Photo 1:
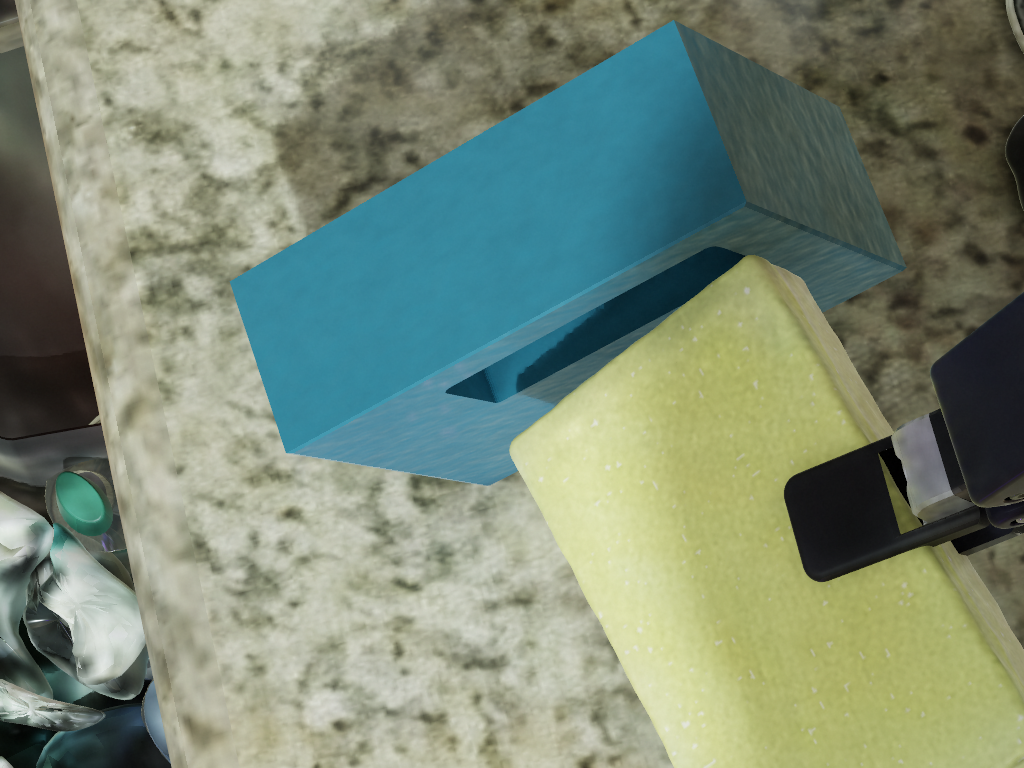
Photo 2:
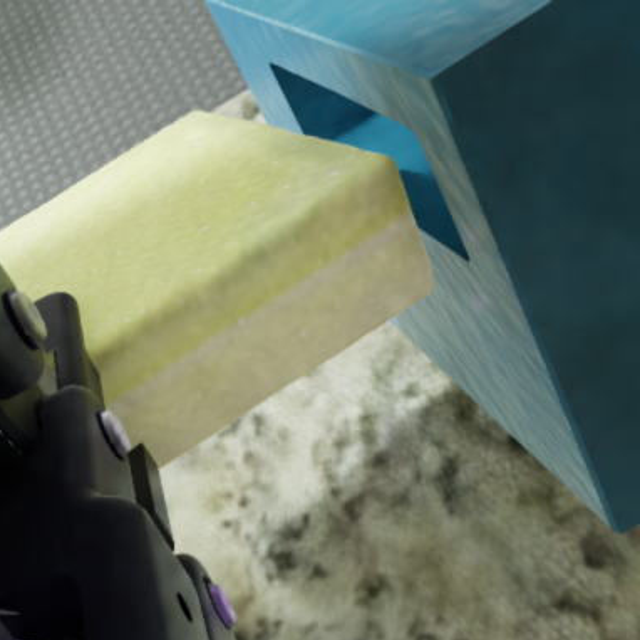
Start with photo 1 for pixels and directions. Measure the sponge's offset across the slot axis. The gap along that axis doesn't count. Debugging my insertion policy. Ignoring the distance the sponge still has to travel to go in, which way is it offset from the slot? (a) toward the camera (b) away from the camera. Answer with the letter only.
a
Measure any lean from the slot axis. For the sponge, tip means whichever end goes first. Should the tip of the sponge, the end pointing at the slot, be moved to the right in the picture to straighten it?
Yes
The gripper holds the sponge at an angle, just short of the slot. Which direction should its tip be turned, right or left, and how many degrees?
Right, 8 degrees
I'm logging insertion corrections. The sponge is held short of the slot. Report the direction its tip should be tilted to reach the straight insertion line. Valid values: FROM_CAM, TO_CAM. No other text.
TO_CAM
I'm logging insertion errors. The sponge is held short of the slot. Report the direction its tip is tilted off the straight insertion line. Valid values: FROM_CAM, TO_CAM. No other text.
FROM_CAM
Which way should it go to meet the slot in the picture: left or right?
Left
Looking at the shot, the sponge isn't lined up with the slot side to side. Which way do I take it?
Left
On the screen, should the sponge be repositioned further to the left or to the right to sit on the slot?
It should be repositioned further to the left.
